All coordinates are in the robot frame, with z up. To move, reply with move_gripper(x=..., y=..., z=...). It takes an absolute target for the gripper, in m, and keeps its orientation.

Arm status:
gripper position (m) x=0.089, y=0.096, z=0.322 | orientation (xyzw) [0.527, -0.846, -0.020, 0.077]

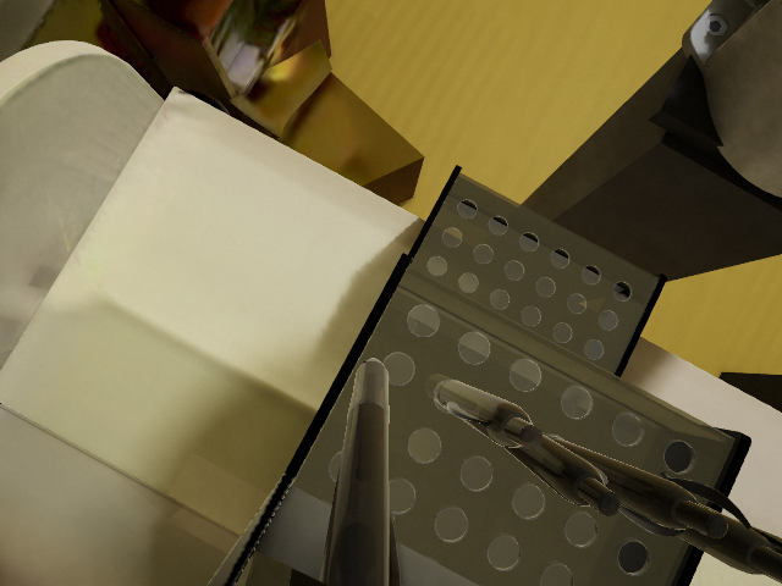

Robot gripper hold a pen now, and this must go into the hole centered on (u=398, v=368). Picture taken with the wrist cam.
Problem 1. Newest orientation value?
[0.527, -0.846, -0.020, 0.077]
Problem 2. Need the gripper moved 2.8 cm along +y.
move_gripper(x=0.089, y=0.124, z=0.322)
